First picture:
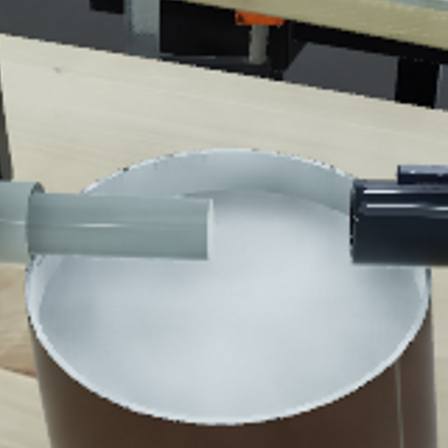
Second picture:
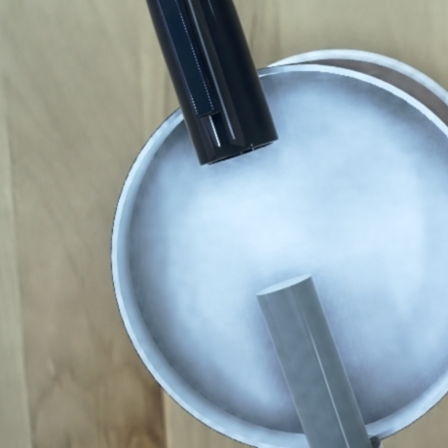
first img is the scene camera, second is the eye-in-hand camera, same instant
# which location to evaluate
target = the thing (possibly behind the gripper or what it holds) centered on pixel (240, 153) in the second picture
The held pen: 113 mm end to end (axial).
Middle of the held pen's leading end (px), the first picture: (210, 230)
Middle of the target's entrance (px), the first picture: (351, 222)
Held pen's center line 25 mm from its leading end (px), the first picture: (47, 224)
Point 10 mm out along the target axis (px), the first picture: (282, 220)
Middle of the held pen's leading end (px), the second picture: (283, 284)
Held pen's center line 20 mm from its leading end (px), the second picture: (328, 410)
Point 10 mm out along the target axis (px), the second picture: (261, 217)
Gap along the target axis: 21 mm
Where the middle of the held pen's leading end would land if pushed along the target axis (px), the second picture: (239, 154)
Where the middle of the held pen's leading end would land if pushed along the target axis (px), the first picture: (350, 234)
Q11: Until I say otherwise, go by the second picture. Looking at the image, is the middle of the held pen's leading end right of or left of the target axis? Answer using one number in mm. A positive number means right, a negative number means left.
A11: 0
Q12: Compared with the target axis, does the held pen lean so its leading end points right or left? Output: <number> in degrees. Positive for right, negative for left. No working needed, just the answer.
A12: -0.9
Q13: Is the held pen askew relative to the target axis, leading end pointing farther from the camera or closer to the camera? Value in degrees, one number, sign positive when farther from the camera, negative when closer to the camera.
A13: 1.0
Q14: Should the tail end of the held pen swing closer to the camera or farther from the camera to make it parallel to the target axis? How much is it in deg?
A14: Farther, 1.0 deg
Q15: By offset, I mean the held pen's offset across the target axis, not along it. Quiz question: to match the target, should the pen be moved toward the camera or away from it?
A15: Toward it
